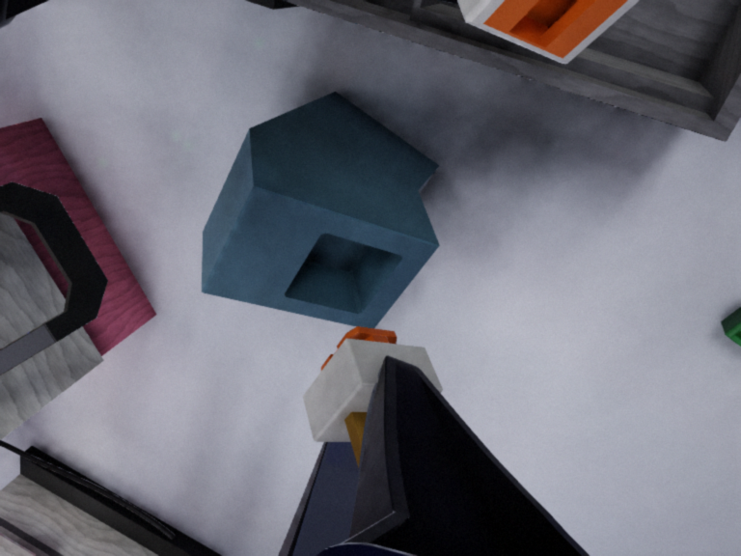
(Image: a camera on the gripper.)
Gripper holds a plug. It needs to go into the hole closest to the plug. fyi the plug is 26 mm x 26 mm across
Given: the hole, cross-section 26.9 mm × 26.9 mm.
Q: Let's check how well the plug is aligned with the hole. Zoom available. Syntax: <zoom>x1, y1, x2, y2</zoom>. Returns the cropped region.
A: <zoom>240, 170, 500, 430</zoom>
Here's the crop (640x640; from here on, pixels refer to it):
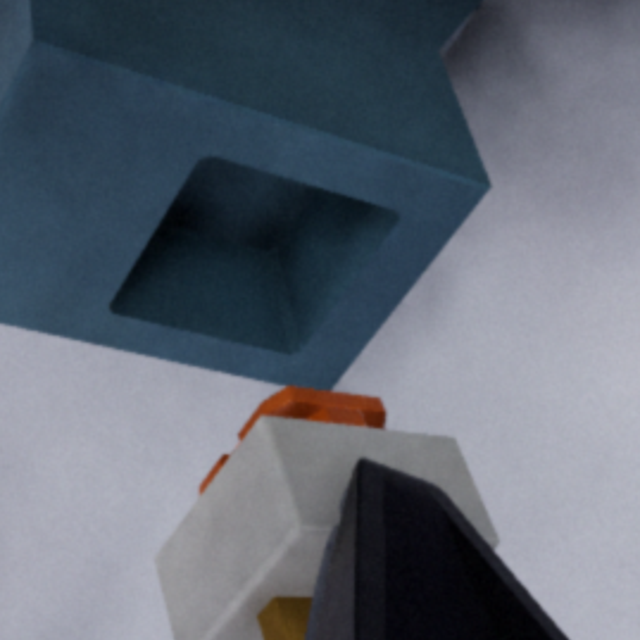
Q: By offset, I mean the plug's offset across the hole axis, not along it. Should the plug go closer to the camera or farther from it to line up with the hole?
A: Closer
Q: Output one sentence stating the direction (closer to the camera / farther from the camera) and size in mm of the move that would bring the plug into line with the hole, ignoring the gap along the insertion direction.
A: Move it 6.8 mm closer to the camera.
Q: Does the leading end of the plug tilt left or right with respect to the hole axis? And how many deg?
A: 6° left
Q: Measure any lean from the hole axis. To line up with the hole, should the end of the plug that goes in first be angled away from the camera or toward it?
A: away
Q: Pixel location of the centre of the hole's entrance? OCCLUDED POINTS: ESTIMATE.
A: x=253, y=262
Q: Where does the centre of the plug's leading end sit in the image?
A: x=288, y=447
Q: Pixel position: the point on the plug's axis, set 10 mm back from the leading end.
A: x=312, y=521
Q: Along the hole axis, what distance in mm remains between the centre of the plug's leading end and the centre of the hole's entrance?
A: 22.9 mm
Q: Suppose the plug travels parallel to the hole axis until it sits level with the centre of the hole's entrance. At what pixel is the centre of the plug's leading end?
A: x=257, y=301
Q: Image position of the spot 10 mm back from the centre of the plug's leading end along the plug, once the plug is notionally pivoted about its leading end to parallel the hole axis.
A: x=303, y=521
